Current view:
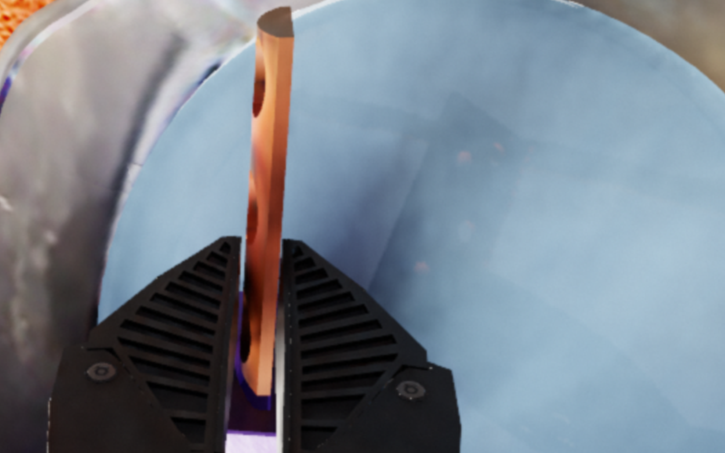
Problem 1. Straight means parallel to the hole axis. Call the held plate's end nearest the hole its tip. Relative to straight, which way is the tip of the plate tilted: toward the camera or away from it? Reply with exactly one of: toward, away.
toward
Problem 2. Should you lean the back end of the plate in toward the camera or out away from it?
toward
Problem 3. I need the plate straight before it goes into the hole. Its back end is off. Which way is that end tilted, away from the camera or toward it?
Away from the camera.
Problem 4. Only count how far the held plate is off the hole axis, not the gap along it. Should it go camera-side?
No.
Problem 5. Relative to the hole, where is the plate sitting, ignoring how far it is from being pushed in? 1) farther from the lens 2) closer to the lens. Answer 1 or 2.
2
